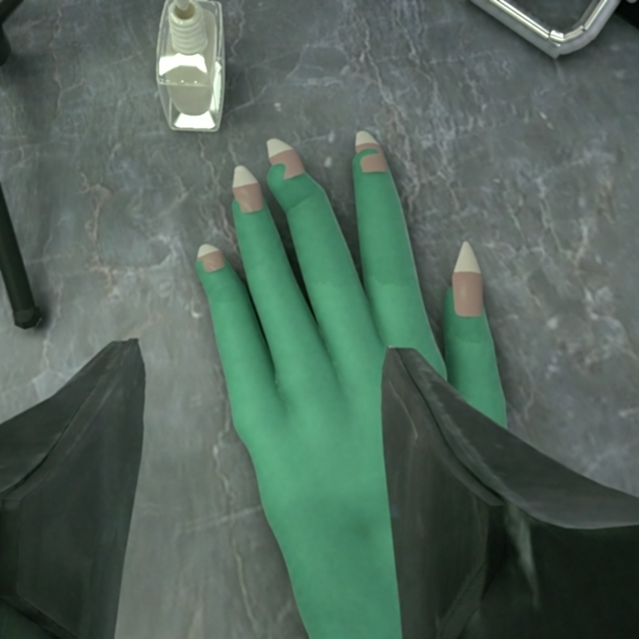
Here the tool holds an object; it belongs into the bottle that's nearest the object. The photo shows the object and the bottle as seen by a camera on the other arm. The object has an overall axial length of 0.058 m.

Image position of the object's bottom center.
(184, 7)
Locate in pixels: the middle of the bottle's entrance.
(184, 10)
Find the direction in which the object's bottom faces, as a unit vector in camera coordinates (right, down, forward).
[0.02, 0.14, 0.99]
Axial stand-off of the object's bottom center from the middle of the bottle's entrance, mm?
1 mm
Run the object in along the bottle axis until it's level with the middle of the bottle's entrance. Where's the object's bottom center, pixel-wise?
(185, 9)
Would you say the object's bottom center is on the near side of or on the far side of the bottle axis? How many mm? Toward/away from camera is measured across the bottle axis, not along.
0 mm
